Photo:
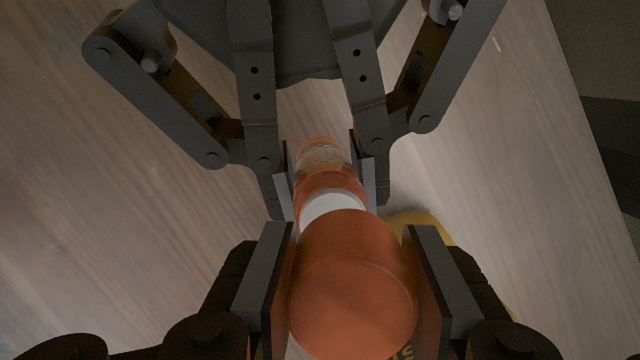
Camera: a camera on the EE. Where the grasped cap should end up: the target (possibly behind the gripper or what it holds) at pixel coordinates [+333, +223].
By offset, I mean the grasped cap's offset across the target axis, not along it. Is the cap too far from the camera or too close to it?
Too close to the camera, by 1.3 mm.
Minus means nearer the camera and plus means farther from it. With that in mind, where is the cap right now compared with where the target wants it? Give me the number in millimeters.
-1.3 mm
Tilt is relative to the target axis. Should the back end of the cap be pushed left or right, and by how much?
Right, 4°
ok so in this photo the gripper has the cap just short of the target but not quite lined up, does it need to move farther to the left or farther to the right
farther to the left
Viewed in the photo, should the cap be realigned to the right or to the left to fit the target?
Left
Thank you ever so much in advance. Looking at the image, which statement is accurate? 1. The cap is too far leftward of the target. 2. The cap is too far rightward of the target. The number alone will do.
2
